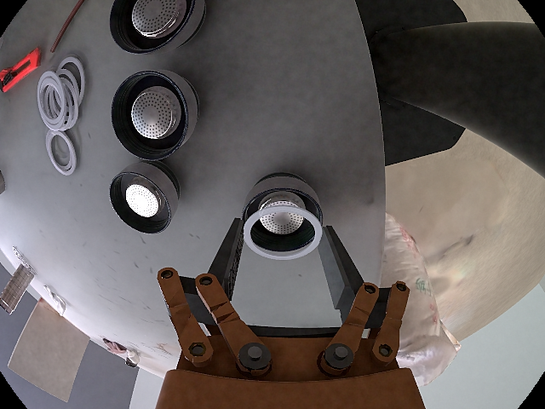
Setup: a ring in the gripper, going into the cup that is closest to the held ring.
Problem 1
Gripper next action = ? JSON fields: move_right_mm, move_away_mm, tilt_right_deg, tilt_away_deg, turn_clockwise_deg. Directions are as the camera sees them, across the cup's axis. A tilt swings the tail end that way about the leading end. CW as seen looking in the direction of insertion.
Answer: {"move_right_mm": -0.1, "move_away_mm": 4.7, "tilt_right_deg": 1, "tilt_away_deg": -5, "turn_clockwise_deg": 0}
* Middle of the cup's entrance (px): [282, 223]
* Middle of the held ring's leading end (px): [282, 234]
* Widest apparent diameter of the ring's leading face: 79 px
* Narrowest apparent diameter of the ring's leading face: 54 px
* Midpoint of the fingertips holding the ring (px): [282, 231]
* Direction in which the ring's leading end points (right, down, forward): [0.03, -0.64, 0.77]
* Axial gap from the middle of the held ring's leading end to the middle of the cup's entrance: 18.9 mm
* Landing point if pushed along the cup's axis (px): [282, 219]
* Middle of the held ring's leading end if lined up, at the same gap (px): [282, 239]
